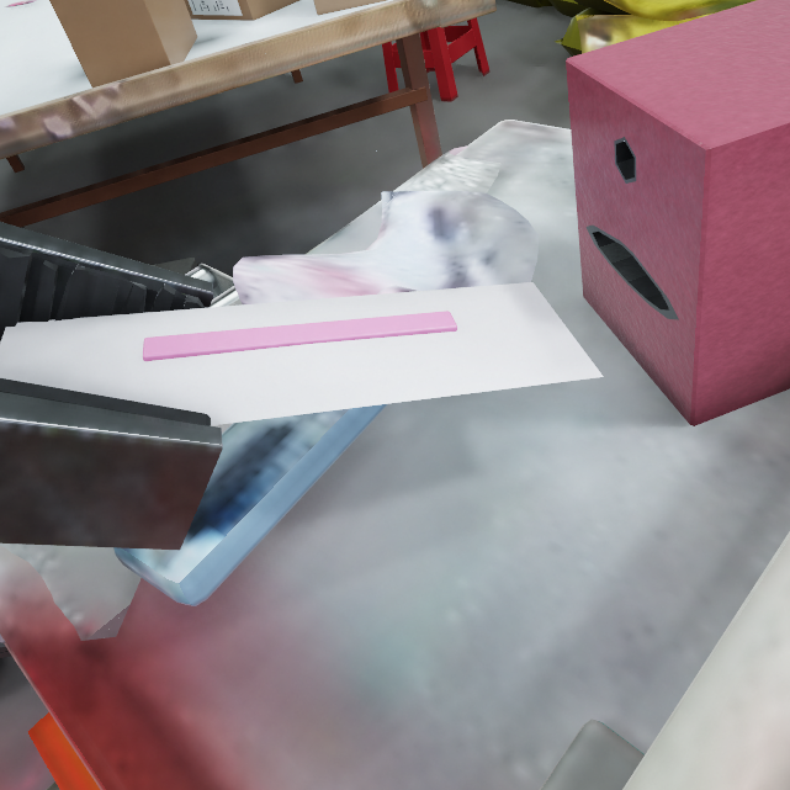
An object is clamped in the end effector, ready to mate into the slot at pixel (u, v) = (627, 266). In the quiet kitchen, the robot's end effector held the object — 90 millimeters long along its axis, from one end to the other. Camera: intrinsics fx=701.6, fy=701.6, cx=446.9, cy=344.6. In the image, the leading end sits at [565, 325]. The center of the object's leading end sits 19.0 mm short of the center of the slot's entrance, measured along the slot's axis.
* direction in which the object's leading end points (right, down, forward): [0.95, -0.10, 0.28]
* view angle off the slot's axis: 68 degrees
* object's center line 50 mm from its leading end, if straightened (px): [293, 421]
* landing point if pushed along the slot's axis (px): [661, 290]
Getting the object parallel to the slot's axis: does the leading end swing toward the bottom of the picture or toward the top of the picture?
up
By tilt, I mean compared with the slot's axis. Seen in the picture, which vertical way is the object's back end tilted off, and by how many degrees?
Up, 13°
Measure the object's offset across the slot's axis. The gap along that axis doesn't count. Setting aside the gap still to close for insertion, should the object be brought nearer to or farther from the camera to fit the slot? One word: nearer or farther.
farther
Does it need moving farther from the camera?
Yes.
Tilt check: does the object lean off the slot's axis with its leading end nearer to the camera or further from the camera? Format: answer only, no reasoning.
further
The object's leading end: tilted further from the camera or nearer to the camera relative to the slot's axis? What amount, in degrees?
further, 10 degrees
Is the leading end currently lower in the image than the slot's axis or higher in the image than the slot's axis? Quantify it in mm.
lower, 6.5 mm
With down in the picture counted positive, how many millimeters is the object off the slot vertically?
6.5 mm
